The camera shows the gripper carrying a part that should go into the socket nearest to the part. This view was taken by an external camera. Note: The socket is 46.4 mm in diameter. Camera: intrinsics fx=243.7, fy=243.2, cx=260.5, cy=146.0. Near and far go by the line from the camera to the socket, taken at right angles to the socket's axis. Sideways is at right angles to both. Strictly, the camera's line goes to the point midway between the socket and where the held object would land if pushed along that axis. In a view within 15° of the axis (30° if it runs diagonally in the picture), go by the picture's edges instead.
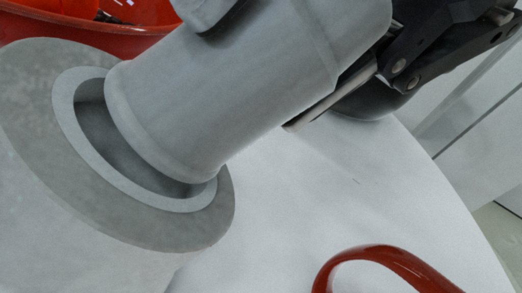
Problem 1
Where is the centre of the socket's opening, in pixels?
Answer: (155, 136)

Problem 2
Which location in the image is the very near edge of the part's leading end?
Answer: (134, 156)

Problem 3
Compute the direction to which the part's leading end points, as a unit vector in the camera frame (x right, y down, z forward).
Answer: [-0.82, 0.51, 0.27]

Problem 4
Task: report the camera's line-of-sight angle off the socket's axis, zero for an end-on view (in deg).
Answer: 60 degrees

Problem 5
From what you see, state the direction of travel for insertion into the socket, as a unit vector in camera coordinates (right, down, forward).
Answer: [-0.77, 0.60, 0.24]

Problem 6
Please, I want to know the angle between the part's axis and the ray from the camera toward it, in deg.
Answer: 60 degrees

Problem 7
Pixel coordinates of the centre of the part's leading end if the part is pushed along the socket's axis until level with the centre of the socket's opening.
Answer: (163, 130)

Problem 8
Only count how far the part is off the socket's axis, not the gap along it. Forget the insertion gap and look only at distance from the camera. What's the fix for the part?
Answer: Move it toward the camera.

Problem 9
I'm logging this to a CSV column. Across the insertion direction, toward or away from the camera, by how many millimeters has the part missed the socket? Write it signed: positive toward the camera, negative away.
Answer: -6.3

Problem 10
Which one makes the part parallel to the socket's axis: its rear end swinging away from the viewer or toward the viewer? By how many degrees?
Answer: away, 4 degrees

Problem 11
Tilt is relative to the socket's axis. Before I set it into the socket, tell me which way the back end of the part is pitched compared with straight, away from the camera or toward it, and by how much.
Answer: Toward the camera by 4°

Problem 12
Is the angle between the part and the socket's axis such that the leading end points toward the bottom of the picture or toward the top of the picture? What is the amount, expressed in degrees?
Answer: up, 5 degrees

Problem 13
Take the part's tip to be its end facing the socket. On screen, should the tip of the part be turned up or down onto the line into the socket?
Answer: down
